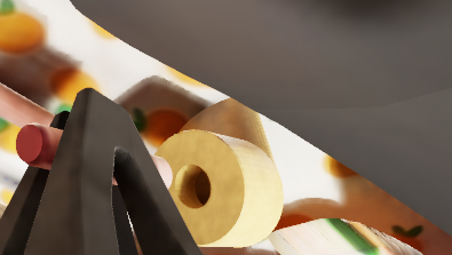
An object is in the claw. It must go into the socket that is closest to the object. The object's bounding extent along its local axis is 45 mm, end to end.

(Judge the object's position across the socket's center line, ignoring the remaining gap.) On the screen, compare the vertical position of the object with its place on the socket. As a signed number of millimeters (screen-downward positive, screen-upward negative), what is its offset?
-2 mm

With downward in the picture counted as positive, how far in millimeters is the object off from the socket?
-2 mm

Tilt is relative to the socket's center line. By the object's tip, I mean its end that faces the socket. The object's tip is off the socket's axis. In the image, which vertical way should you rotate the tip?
Up

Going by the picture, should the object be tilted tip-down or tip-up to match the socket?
tip-up

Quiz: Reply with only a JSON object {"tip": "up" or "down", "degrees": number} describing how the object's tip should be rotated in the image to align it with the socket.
{"tip": "up", "degrees": 3.6}

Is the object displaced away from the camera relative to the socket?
No

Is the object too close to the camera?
Yes.
